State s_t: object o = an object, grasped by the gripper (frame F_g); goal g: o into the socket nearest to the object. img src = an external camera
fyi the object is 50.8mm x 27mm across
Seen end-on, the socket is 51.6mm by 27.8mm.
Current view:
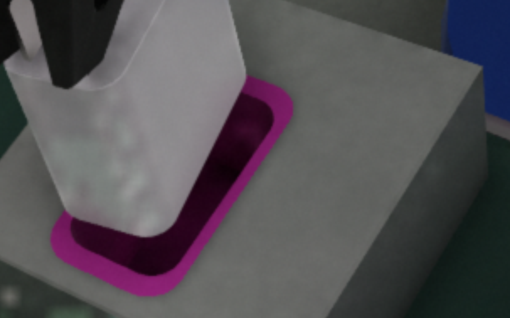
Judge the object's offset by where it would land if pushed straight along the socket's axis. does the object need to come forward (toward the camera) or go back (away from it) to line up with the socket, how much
forward, 5 mm
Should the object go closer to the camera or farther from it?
Closer
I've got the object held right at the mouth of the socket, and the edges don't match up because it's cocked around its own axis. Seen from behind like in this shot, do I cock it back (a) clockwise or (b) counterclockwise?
a
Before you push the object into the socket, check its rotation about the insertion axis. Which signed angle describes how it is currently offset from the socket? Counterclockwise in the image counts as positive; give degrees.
+8°
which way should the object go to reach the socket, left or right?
right
